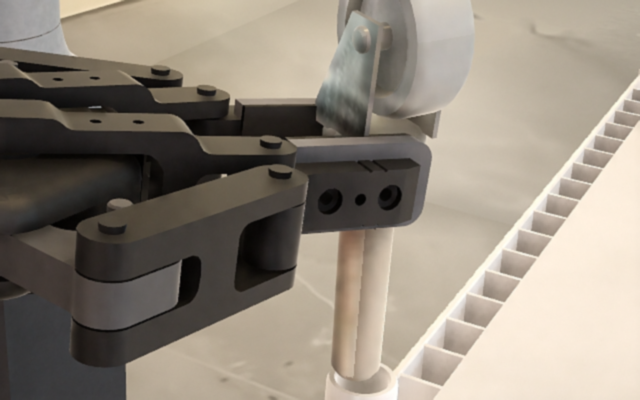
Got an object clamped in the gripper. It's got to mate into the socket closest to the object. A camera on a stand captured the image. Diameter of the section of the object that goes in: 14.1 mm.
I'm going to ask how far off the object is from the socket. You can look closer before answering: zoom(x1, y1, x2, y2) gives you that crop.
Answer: zoom(290, 170, 520, 400)
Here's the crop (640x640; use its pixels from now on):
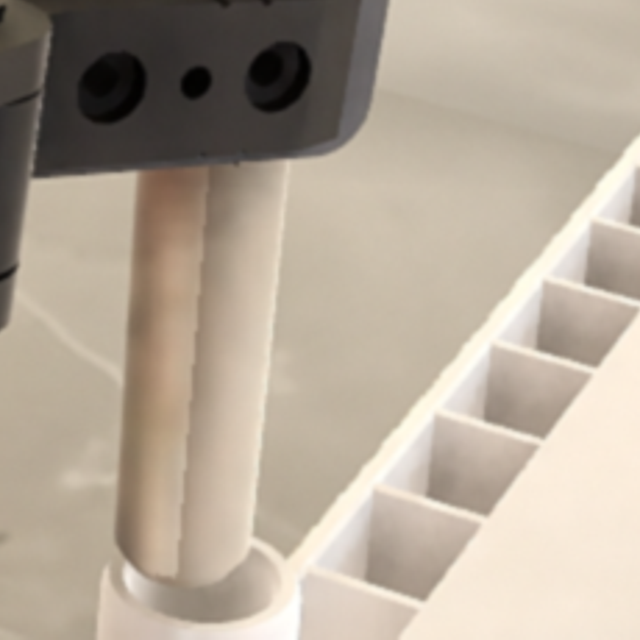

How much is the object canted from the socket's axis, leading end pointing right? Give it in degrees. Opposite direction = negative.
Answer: 0

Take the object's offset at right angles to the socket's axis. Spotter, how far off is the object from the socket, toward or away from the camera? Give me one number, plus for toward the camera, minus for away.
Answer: +2.0 mm

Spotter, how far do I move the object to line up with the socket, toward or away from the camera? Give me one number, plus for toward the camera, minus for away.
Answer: -2.0 mm

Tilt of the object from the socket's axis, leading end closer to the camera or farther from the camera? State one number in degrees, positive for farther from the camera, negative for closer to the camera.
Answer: -1
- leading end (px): [177, 559]
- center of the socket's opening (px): [202, 576]
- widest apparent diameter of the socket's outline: 151 px
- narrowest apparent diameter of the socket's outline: 86 px
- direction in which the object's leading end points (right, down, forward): [-0.06, 0.90, 0.42]
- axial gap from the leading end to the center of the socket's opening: 3.1 mm
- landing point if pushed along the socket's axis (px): [175, 585]
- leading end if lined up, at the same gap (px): [204, 551]
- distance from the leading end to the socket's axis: 3.2 mm
